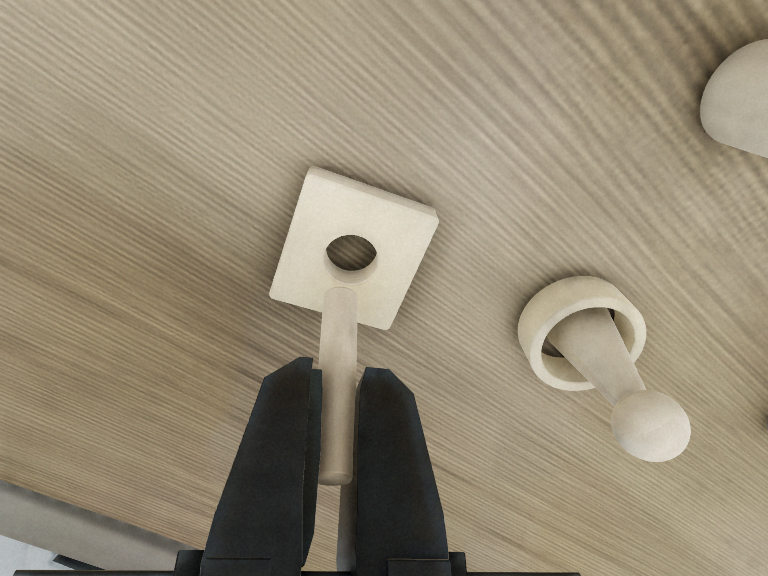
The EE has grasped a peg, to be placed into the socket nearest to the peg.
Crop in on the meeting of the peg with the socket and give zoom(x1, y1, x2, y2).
zoom(200, 200, 490, 490)
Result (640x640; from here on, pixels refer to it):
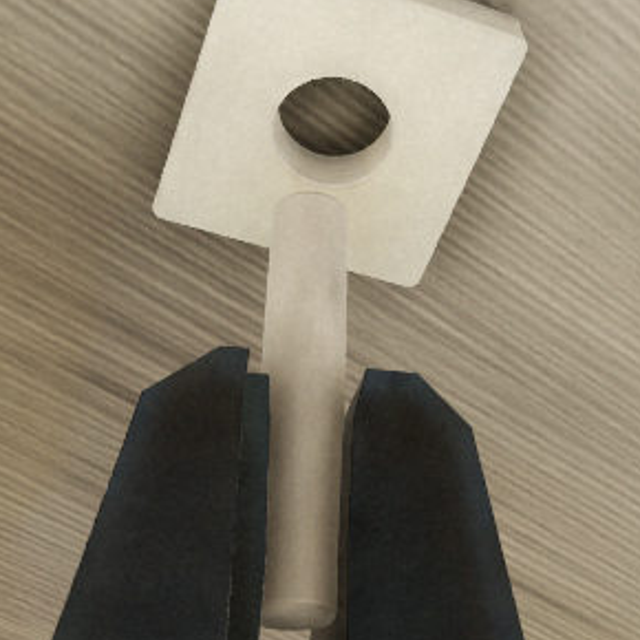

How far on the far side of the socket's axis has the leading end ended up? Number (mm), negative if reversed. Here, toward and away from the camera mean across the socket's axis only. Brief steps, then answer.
Leading end at [310, 210], socket at [333, 134]
Gap along the axis ≈ 29.8 mm
Pushed straight in, it lands at [320, 107]
Its miss has a component of 25.7 px toward the camera
Scale that way ≈ 6.23 px/mm
Offset = 25.7 / 6.23 = 4.1 mm
=> -4.1

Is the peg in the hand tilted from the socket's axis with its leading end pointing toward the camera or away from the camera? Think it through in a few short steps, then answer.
If it were straight, the peg would be seen about 30° from end-on
It's seen about 54° from end-on
Its back end leans 54 - 30 = 24° away from the camera, so its leading end points toward the camera
=> Toward

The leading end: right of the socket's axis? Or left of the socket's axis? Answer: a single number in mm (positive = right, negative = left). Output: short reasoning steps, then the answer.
Leading end at [310, 210], socket at [333, 134]
Gap along the axis ≈ 29.8 mm
Pushed straight in, it lands at [320, 107]
Its miss has a component of 14.9 px left
Scale that way ≈ 6.9 px/mm
Offset = 14.9 / 6.9 = 2.2 mm
=> -2.2
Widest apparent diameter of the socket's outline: 121 px
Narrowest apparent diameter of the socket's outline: 108 px
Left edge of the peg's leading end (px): [273, 208]
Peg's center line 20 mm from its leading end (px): [303, 361]
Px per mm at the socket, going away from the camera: 6.1
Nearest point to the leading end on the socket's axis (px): [326, 241]
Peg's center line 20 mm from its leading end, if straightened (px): [302, 309]
